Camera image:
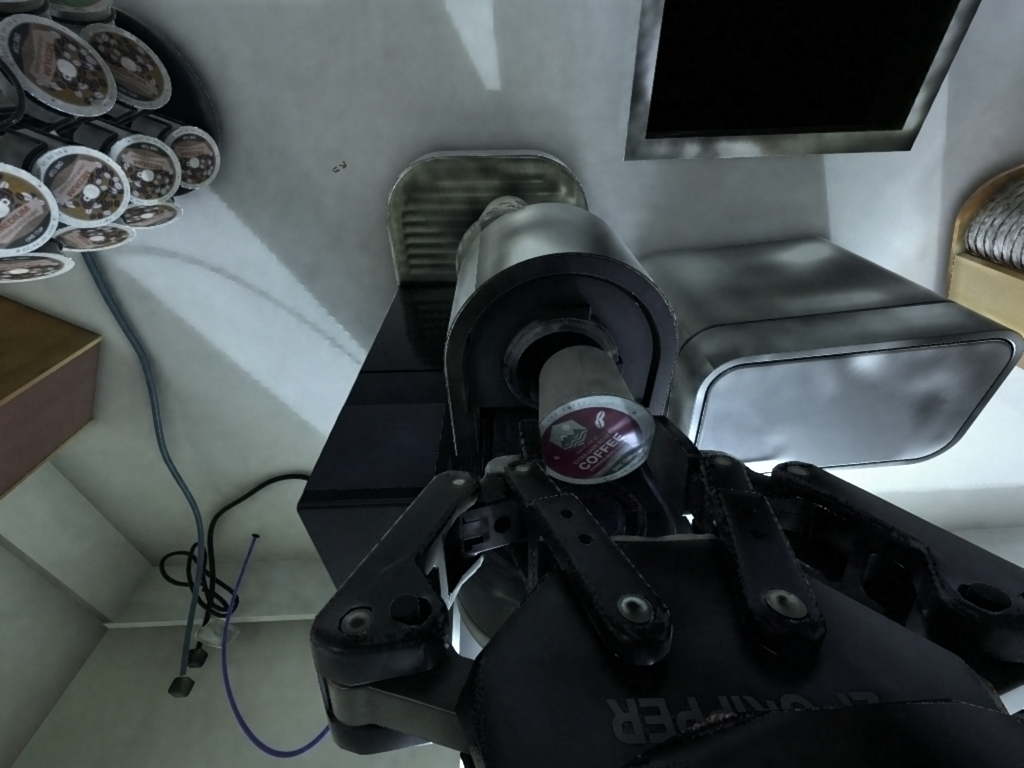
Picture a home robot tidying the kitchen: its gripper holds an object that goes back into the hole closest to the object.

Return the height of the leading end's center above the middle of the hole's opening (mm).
7.6 mm
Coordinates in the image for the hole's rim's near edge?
(551, 333)
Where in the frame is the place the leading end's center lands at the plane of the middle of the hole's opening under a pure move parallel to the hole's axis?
(575, 368)
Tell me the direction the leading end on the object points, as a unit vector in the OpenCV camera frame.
[-0.02, -0.61, 0.79]
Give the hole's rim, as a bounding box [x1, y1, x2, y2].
[516, 331, 607, 406]
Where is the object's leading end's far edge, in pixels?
(584, 405)
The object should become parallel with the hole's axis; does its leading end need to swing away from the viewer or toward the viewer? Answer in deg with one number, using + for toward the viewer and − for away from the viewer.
-0.9
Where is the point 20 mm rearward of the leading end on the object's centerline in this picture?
(584, 403)
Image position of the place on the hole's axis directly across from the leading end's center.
(563, 380)
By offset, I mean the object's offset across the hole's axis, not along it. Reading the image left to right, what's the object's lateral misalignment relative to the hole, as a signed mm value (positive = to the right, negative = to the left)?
+6.8 mm
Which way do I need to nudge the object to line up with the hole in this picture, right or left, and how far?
Left, 6.8 mm
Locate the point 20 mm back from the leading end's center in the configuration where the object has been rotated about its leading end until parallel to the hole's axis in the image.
(584, 403)
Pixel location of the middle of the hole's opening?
(561, 371)
